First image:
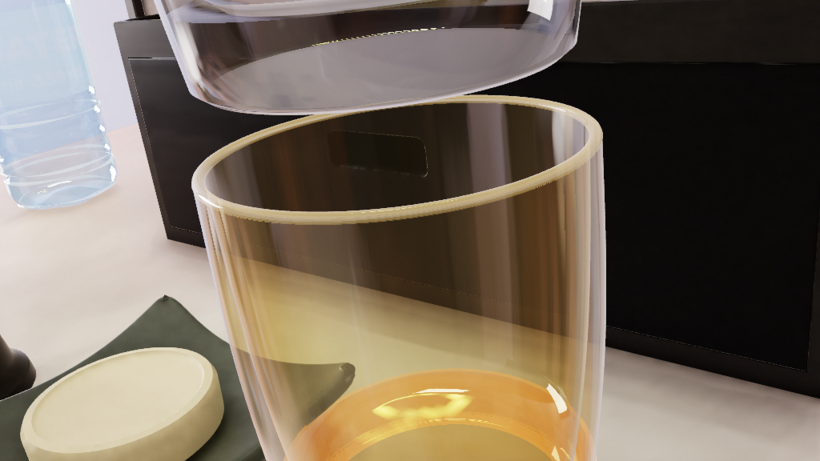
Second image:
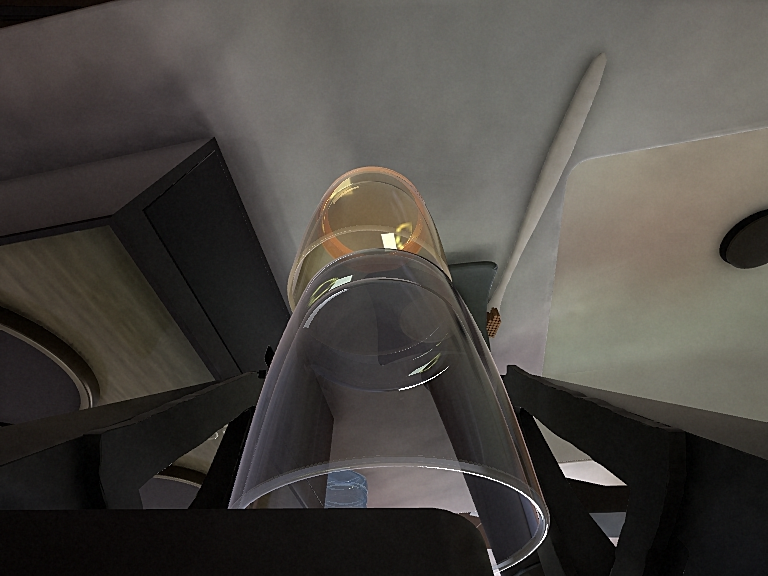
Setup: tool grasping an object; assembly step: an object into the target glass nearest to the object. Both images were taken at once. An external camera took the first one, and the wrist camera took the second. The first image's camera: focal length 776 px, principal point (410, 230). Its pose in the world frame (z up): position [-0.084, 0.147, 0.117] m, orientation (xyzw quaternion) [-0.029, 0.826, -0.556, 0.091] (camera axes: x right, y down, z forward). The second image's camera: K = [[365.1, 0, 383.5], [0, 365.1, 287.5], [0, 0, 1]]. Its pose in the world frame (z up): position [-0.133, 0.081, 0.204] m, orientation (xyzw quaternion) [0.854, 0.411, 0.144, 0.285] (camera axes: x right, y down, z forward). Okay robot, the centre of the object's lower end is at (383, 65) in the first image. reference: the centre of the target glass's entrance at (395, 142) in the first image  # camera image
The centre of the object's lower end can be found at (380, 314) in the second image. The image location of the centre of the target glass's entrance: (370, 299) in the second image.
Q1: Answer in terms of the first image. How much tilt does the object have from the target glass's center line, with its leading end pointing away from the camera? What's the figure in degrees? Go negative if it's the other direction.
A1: 1
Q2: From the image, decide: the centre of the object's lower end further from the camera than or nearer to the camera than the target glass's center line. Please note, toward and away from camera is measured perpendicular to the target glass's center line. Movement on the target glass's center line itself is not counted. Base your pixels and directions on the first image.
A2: Nearer
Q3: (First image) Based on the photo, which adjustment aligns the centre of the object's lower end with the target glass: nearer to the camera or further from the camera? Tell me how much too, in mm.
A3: Further, 6 mm
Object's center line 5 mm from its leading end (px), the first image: (379, 34)
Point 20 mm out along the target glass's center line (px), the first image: (380, 27)
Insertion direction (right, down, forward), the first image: [0.12, 0.92, 0.37]
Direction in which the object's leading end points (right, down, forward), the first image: [0.12, 0.91, 0.39]
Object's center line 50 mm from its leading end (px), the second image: (384, 428)
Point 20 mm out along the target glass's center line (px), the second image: (369, 332)
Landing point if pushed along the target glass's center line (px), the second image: (380, 291)
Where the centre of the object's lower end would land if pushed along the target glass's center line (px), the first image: (394, 151)
